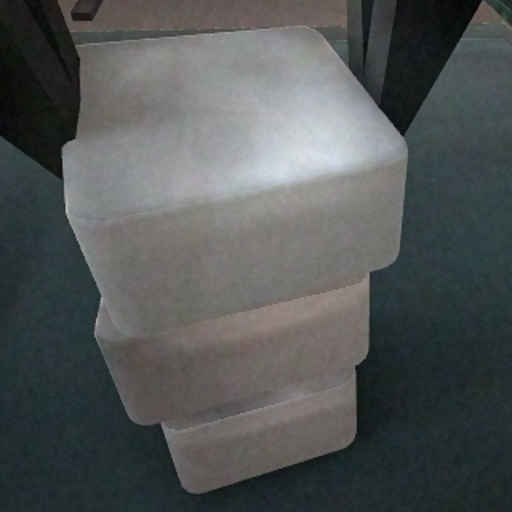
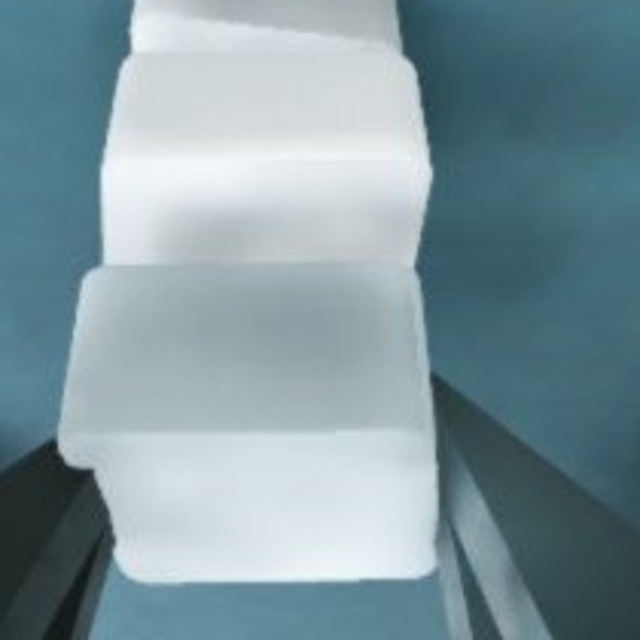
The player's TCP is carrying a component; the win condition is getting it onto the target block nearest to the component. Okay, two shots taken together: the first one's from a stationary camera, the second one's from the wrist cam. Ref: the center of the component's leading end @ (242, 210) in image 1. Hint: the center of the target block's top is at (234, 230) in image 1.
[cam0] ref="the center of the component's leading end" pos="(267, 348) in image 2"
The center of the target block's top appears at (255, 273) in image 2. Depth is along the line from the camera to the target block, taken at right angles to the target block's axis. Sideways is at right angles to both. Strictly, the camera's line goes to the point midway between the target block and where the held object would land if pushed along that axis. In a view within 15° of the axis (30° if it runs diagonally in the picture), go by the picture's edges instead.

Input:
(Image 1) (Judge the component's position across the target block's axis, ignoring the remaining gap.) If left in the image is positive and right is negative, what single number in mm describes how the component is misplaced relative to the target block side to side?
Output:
-2 mm

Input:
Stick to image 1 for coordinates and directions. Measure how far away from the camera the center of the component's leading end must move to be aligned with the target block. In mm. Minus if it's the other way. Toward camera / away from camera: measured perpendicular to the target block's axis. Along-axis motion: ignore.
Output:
5

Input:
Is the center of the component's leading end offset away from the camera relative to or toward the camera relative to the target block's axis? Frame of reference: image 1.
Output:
Toward

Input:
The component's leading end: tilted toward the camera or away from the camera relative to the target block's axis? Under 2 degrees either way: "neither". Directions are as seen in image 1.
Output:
Away

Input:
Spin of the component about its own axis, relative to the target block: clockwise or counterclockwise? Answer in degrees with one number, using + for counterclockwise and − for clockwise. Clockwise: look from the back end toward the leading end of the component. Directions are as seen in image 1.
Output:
5.9

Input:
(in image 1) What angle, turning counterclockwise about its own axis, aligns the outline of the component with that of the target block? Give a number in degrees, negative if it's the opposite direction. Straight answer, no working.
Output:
-5.9

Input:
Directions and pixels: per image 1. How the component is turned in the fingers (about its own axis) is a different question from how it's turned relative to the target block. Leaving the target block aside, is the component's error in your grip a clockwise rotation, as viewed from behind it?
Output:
No

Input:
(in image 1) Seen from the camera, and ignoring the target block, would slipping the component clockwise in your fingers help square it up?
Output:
Yes
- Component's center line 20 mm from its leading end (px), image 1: (225, 105)
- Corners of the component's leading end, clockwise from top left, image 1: (93, 162), (320, 121), (406, 263), (118, 352)
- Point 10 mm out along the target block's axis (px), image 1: (226, 183)
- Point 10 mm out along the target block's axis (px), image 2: (254, 336)
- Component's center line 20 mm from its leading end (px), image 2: (264, 502)
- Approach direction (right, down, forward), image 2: [-0.01, -0.65, 0.76]
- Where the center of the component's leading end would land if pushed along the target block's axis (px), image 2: (268, 300)
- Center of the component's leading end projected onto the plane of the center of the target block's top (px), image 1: (248, 247)

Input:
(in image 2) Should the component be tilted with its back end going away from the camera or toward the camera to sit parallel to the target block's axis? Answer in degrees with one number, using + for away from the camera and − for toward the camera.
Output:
-5.8

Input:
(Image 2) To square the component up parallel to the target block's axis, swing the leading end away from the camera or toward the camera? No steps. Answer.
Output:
Away
